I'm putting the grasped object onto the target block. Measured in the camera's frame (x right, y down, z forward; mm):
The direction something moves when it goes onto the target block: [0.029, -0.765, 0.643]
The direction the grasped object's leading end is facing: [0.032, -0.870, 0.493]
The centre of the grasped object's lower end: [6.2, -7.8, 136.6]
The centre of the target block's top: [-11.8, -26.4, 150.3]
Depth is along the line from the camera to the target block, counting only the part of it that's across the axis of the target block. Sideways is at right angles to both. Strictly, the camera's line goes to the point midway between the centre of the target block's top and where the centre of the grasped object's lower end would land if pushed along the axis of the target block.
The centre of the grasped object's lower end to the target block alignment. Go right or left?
Left
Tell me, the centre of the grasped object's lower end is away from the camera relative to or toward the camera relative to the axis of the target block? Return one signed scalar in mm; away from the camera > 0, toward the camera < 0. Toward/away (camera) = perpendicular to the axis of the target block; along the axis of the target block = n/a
0
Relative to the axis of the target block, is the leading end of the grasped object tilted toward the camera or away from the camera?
Toward
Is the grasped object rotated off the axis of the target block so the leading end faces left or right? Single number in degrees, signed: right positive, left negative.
0
